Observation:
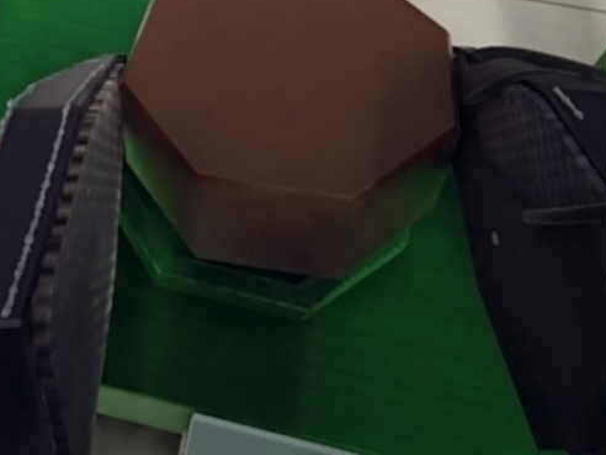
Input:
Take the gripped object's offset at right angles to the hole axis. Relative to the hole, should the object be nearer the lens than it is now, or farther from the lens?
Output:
Farther

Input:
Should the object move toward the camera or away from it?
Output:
away

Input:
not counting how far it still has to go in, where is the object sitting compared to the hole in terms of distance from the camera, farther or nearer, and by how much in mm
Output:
nearer, 8.0 mm

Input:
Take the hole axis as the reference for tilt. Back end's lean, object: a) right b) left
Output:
b

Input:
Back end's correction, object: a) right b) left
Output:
a

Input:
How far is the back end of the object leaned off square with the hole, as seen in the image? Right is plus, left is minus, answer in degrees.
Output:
-10°

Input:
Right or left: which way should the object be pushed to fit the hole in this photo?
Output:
It should be pushed to the left.

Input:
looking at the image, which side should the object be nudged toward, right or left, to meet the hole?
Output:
left

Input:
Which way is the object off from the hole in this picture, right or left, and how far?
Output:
Right, 3.4 mm
